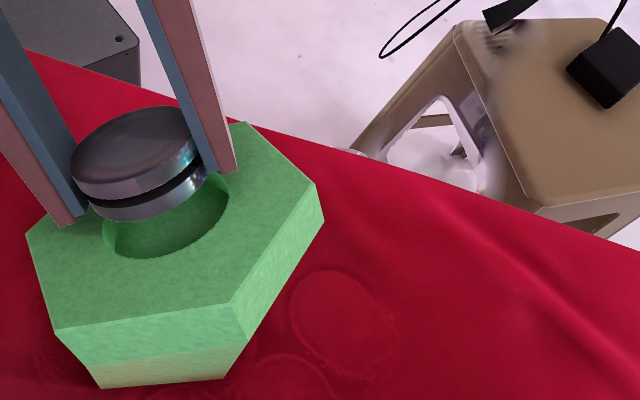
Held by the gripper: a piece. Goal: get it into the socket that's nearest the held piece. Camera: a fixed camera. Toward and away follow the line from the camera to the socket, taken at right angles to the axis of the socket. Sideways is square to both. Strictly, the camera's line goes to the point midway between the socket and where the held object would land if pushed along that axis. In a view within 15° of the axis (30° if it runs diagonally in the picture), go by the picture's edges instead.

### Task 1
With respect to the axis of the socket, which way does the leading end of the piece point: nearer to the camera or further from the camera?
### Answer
nearer

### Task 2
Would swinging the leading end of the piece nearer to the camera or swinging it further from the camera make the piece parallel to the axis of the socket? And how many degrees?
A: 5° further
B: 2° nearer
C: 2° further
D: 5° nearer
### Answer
C

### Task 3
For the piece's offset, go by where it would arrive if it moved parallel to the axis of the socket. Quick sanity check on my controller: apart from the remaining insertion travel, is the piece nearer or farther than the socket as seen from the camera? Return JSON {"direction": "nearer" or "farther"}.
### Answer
{"direction": "farther"}

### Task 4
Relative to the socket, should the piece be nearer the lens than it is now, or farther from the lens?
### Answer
Nearer

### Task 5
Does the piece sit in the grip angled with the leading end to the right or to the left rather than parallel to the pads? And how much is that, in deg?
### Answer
0°
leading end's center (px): [152, 179]
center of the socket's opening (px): [165, 208]
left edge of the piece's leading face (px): [93, 207]
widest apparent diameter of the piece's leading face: 127 px
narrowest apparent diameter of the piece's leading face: 67 px
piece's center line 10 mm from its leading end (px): [136, 150]
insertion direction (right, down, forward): [0.18, 0.71, 0.68]
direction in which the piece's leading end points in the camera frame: [0.20, 0.73, 0.65]
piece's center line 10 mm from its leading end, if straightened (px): [136, 150]
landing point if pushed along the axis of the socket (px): [161, 197]
